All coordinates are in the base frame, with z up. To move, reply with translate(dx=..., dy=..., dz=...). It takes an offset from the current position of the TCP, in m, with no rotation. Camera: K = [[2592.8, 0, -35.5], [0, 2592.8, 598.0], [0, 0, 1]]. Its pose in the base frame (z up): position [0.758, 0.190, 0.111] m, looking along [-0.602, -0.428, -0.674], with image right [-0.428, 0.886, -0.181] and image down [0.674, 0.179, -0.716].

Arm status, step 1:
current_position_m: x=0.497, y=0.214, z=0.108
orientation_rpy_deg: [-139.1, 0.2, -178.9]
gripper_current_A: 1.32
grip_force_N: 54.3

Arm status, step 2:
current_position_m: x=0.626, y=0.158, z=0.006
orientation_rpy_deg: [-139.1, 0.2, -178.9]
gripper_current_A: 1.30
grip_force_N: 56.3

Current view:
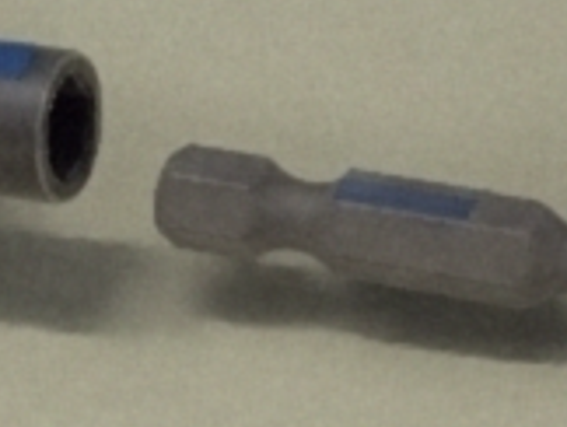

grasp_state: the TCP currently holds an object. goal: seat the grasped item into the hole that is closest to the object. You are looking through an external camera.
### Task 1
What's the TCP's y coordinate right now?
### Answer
0.158 m

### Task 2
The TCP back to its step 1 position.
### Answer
translate(dx=-0.129, dy=0.056, dz=0.102)

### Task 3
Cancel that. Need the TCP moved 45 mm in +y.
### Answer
translate(dx=0.000, dy=0.045, dz=0.000)
